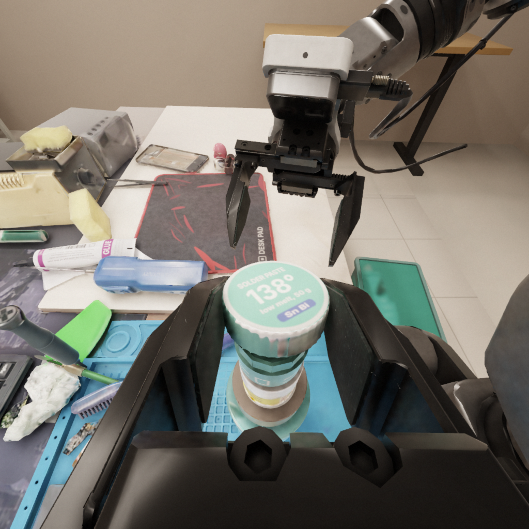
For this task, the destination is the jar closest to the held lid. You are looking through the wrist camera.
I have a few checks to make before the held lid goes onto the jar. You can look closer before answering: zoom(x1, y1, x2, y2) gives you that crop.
zoom(190, 230, 350, 390)
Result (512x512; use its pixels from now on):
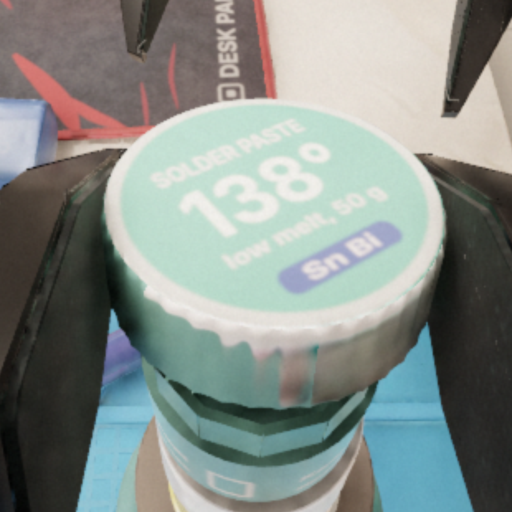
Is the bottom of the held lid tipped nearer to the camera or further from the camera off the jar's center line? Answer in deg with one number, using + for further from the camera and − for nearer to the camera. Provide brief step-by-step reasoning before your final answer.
If it were straight, the held lid would be seen about 28° from end-on
It's seen about 43° from end-on
Its back end leans 43 - 28 = 15° further from the camera, so its bottom points nearer to the camera
Final answer: -15
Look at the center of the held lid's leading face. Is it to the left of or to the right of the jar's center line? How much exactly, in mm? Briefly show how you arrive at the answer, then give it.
Bottom at (268, 269), jar at (264, 312)
Gap along the axis ≈ 15.3 mm
Pushed straight on, it lands at (262, 323)
Its miss has a component of 0.0 px to the left
Scale that way ≈ 7.44 px/mm
Offset = 0.0 / 7.44 = 0.0 mm
Final answer: 0.0 mm
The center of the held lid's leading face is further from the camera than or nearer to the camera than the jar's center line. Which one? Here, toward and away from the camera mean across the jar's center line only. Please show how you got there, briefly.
Bottom at (268, 269), jar at (264, 312)
Gap along the axis ≈ 15.3 mm
Pushed straight on, it lands at (262, 323)
Its miss has a component of 11.6 px nearer to the camera
Scale that way ≈ 6.97 px/mm
Offset = 11.6 / 6.97 = 1.7 mm
Final answer: Nearer
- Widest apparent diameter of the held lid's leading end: 323 px
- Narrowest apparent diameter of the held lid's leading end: 242 px
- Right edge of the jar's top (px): (384, 326)
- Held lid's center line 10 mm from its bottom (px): (273, 207)
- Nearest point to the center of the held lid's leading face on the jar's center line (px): (269, 257)
